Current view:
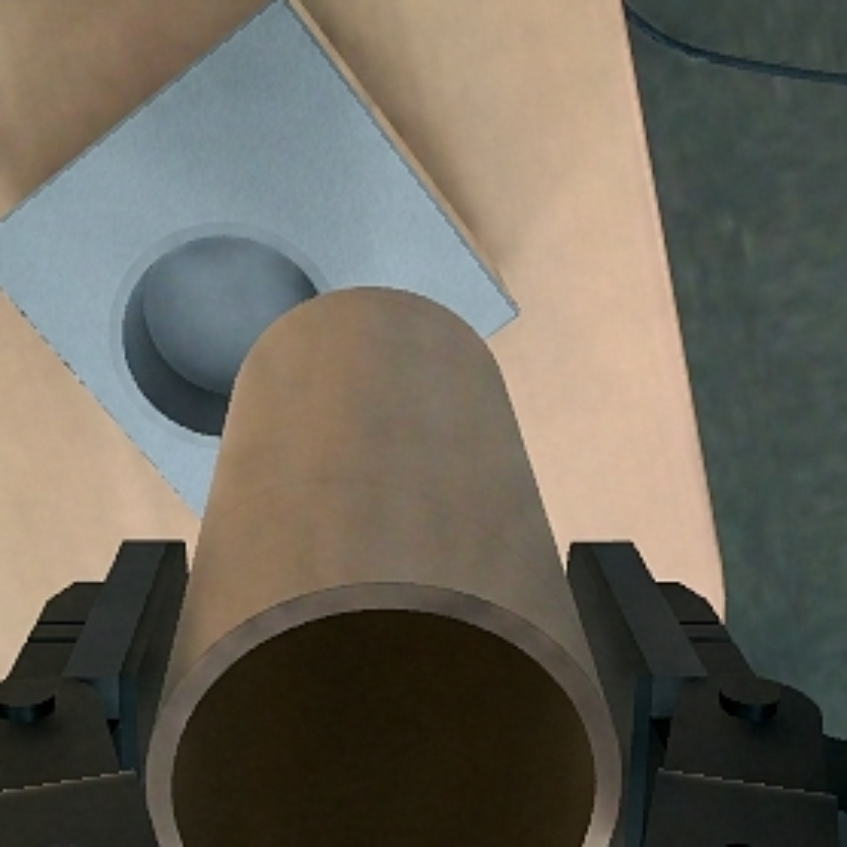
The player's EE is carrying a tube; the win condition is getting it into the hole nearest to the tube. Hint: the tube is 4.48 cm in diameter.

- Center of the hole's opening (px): [226, 339]
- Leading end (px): [370, 421]
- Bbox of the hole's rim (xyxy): [122, 236, 329, 437]
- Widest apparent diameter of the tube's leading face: 279 px
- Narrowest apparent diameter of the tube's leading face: 259 px
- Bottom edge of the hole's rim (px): [230, 437]
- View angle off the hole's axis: 15 deg
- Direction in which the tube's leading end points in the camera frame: [-0.02, -0.37, 0.93]

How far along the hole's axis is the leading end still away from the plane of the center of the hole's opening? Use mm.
Can't tell exactly from nearly end-on: about 82 to 114 mm. A side view would settle it.
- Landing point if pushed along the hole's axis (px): [364, 300]
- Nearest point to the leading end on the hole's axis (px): [178, 473]

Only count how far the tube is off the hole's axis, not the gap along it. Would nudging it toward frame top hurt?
Yes

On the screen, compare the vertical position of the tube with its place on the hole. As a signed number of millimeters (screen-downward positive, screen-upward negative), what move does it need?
+8.7 mm

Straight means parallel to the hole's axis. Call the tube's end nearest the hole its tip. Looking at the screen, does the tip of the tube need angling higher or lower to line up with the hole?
Lower

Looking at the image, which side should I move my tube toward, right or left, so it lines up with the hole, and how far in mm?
Left, 31.0 mm

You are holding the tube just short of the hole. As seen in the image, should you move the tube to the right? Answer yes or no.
No
